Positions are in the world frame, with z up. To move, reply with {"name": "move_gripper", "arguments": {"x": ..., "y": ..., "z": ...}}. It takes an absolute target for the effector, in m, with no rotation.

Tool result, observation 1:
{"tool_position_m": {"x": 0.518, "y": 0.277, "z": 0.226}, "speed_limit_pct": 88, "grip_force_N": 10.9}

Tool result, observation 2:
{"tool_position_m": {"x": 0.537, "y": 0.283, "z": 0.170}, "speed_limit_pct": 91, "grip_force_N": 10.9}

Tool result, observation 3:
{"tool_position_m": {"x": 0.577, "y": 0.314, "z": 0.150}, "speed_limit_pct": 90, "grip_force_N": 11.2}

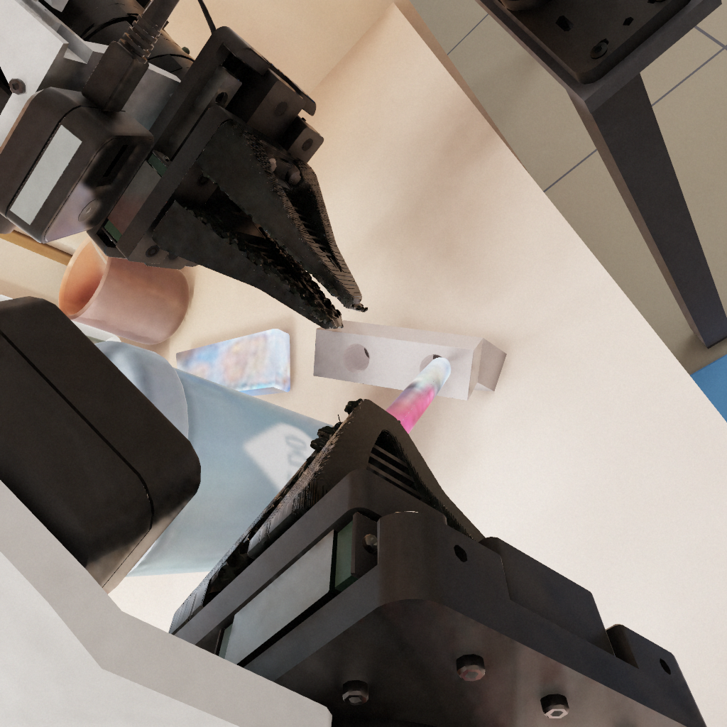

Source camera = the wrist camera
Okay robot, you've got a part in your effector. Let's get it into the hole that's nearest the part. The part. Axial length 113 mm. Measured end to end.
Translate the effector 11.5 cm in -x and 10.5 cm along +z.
{"name": "move_gripper", "arguments": {"x": 0.462, "y": 0.314, "z": 0.255}}
